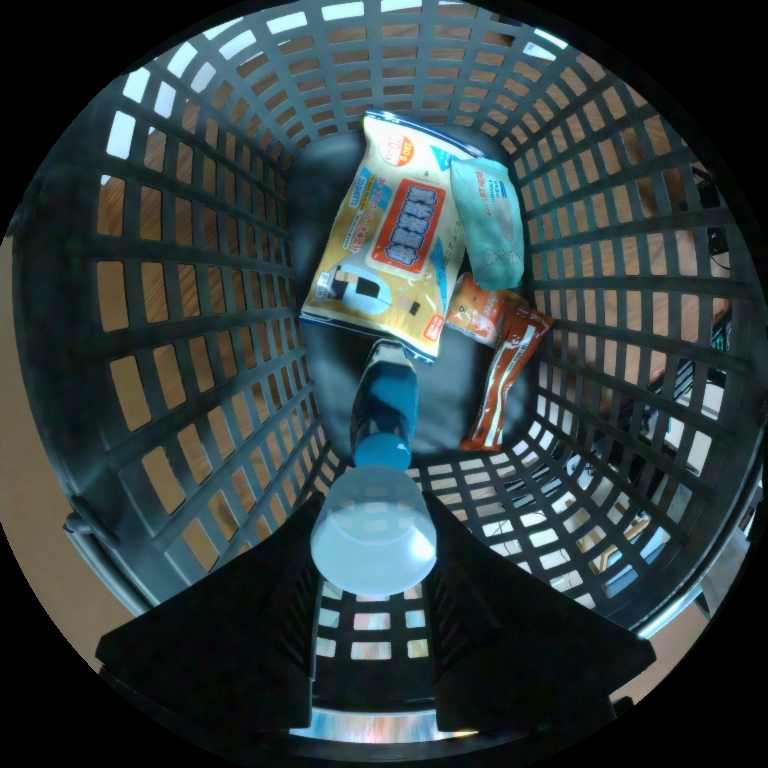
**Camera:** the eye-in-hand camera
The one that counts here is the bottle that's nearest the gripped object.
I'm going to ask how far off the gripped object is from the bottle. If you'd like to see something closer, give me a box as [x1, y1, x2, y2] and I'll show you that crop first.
[280, 370, 540, 630]
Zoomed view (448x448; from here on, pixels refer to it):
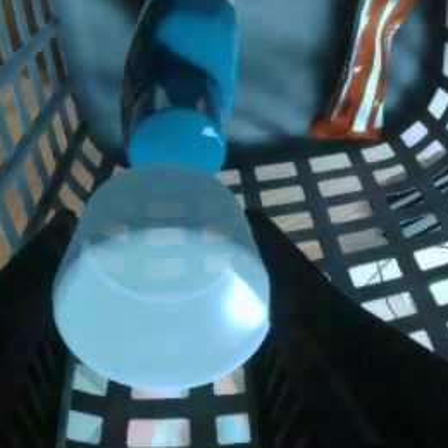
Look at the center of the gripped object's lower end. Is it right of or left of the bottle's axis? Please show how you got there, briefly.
Leading end at (163, 238), bottle at (177, 153)
Gap along the axis ≈ 35.4 mm
Pushed straight on, it lands at (168, 147)
Its miss has a component of 9.3 px left
Scale that way ≈ 3.86 px/mm
Offset = 9.3 / 3.86 = 2.4 mm
=> Left
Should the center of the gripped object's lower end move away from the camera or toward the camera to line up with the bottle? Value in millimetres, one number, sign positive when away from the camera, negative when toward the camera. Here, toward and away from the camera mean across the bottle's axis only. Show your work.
Leading end at (163, 238), bottle at (177, 153)
Gap along the axis ≈ 35.4 mm
Pushed straight on, it lands at (168, 147)
Its miss has a component of 5.9 px toward the camera
Scale that way ≈ 3.27 px/mm
Offset = 5.9 / 3.27 = 1.8 mm
=> 1.8
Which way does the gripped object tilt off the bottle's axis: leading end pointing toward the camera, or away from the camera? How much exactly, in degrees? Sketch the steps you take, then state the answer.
If it were straight, the gripped object would be seen about 42° from end-on
It's seen about 28° from end-on
Its back end leans 42 - 28 = 14° toward the camera, so its leading end points away from the camera
=> Away, 14°
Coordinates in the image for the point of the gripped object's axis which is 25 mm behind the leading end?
(162, 313)
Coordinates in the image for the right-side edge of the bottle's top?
(226, 155)
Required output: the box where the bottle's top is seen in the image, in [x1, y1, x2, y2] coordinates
[128, 110, 226, 193]
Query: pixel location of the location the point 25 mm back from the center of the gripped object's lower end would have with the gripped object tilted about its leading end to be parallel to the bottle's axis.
(159, 338)
